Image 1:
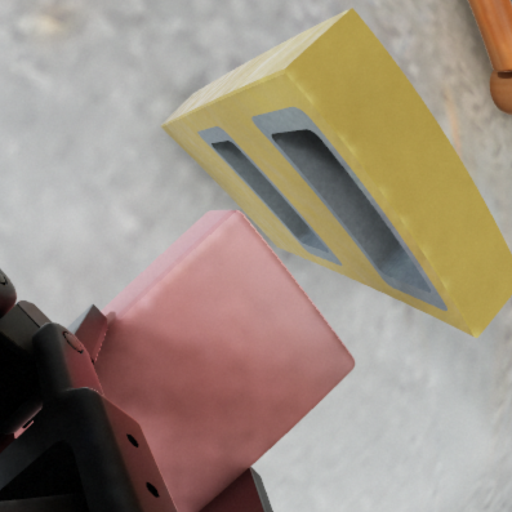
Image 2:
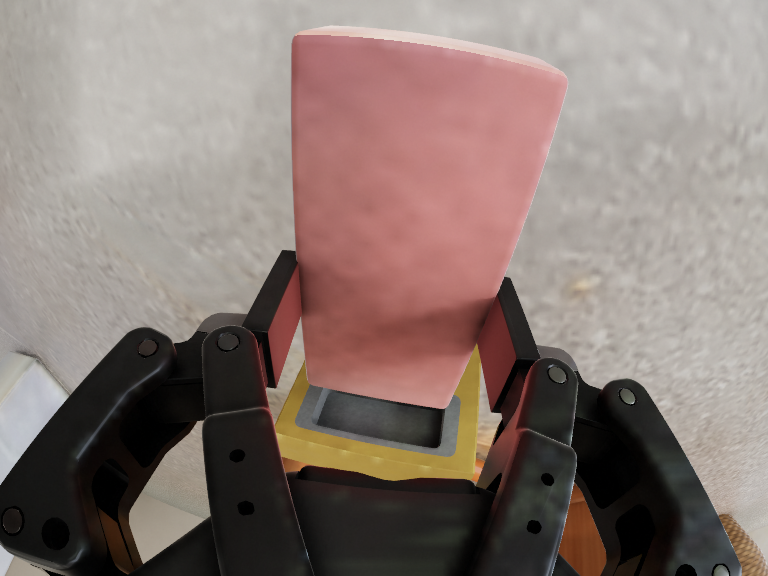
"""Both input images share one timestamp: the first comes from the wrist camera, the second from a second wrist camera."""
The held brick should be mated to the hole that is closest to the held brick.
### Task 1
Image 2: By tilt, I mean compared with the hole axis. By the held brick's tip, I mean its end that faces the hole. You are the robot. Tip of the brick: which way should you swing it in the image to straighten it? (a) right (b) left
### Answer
a

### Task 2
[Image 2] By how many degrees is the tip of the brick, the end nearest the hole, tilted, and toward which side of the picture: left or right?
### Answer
4° to the left

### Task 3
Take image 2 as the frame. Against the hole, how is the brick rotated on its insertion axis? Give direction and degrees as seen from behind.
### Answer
Anticlockwise 3°

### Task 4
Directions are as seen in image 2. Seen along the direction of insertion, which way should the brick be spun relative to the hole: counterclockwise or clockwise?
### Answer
It should be spun clockwise.

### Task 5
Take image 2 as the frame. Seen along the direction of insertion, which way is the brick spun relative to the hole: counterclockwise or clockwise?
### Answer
It's spun counterclockwise.

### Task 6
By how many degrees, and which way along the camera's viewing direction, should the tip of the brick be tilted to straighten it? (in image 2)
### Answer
5° toward the camera

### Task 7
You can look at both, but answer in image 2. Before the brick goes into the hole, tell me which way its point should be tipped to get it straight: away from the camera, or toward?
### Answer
Toward
